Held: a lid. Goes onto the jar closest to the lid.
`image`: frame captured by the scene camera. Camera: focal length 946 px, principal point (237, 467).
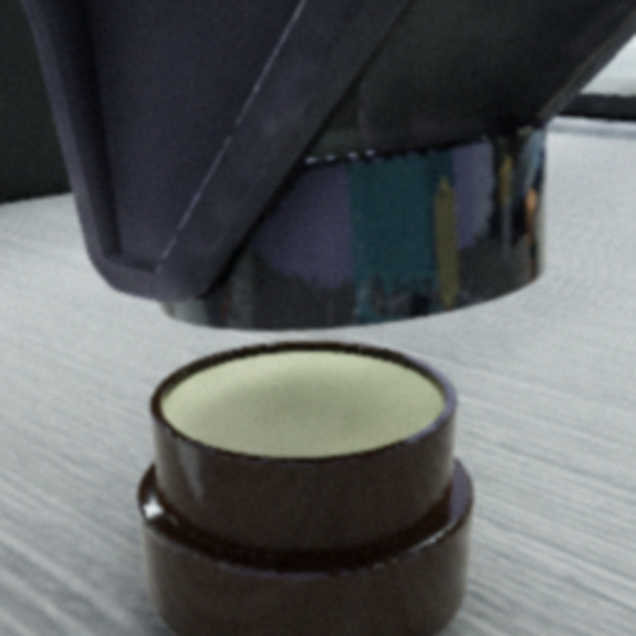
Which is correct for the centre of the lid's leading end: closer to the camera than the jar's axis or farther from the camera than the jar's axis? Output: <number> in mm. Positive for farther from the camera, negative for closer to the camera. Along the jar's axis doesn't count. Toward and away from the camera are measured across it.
-4.1

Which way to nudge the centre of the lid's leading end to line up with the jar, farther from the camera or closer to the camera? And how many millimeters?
4.1 mm farther

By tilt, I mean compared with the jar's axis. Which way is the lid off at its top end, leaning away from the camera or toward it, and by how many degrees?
Away from the camera, 5°

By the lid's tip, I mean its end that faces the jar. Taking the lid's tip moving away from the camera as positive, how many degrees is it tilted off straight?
-5°

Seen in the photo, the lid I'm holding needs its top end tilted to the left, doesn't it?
No

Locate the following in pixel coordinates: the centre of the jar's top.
(301, 392)

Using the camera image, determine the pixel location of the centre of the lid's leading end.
(347, 280)

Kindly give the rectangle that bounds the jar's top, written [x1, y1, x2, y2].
[150, 340, 456, 462]

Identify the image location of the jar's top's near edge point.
(298, 463)

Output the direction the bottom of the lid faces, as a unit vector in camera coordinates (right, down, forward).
[0.12, 0.92, 0.38]

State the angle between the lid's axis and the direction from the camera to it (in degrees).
78

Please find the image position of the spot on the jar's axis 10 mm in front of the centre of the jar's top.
(300, 319)

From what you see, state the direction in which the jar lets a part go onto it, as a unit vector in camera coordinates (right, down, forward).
[0.05, 0.89, 0.46]

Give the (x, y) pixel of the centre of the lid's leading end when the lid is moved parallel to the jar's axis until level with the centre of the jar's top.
(346, 404)

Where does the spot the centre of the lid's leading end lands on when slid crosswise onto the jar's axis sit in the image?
(299, 271)
